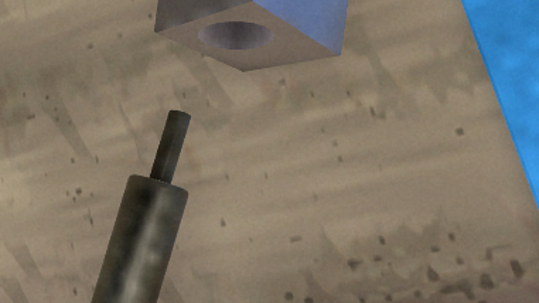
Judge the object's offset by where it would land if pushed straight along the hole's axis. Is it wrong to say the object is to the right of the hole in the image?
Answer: Yes

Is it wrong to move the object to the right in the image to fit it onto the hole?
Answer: No

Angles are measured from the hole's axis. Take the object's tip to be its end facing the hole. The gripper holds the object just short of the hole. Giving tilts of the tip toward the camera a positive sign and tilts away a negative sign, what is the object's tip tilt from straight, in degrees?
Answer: -3°

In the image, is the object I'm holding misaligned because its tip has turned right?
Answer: Yes

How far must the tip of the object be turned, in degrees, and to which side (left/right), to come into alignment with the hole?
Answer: 9 degrees, left

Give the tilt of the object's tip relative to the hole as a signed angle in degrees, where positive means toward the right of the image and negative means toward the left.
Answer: +9°

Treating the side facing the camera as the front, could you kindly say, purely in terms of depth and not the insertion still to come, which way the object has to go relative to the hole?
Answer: Toward the front

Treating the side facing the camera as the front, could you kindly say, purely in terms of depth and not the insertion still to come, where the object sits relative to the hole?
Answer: Behind it

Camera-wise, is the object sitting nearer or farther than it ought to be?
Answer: farther
